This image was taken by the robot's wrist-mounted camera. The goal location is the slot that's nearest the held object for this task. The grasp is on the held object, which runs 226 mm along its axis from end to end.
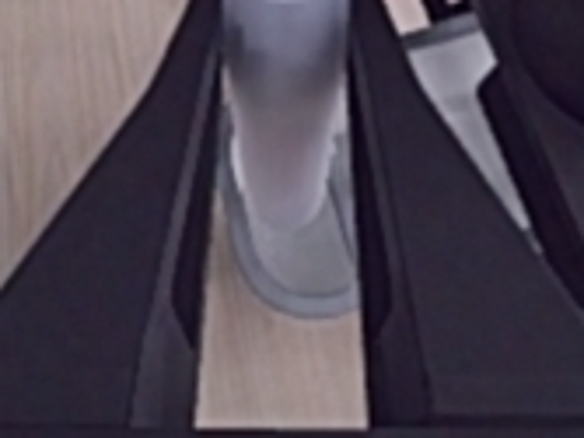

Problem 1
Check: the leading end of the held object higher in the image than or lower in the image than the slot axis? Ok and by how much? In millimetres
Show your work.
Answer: Leading end at (284, 191), slot at (285, 191)
Gap along the axis ≈ 11.4 mm
Pushed straight in, it lands at (284, 196)
Its miss has a component of 5.9 px toward the bottom of the picture
Scale that way ≈ 3.25 px/mm
Offset = 5.9 / 3.25 = 1.8 mm
So: 1.8 mm lower
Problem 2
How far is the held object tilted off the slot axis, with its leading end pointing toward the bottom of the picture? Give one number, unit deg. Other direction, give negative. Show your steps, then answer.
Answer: Leading end at (284, 191)
50 mm back along its center line: (284, 141)
If it were straight, that would be at (281, 159)
The difference has a component of 18.2 px toward the top of the picture
At about 4.0 px/mm, that's 18.2 / 4.0 = 4.6 mm
Its top leans asin(4.6 / 50) = 5° that way, so its leading end points toward the bottom of the picture
So: +5
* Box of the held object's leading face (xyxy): [245, 152, 322, 232]
